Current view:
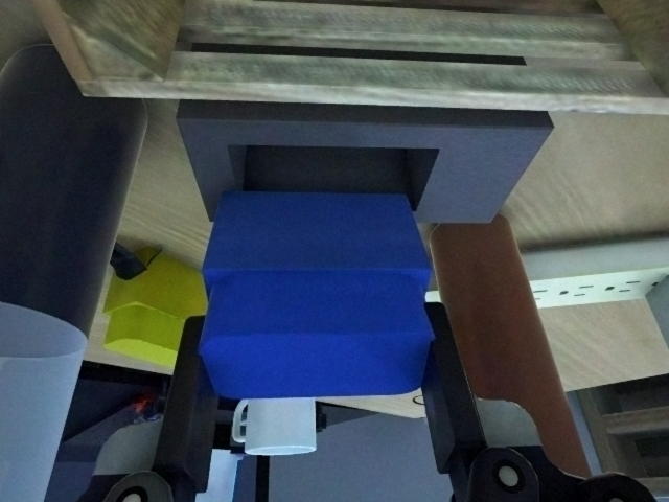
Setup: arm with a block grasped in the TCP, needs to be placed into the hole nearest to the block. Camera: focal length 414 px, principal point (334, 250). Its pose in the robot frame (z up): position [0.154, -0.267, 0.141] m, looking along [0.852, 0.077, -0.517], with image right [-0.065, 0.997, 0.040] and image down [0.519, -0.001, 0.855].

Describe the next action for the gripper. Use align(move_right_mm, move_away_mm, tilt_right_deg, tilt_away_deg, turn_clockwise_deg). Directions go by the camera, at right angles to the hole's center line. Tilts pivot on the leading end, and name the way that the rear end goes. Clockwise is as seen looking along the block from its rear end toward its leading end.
align(6.7, -18.9, -1, 18, -1)

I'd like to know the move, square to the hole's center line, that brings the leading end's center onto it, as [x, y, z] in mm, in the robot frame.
[-19.3, 5.5, 0.0]

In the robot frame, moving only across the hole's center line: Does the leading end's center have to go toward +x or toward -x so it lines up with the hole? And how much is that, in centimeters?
1.93 cm -x

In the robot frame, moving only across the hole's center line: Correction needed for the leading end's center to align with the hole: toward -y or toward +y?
+y

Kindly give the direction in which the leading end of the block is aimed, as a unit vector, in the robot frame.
[0.31, -0.01, -0.95]
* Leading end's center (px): (314, 229)
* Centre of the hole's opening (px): (332, 182)
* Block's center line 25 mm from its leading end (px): (316, 277)
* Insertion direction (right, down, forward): [-0.04, -0.85, 0.52]
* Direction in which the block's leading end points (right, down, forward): [-0.06, -0.65, 0.76]
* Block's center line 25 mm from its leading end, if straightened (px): (315, 291)
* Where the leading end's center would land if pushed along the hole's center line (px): (314, 216)
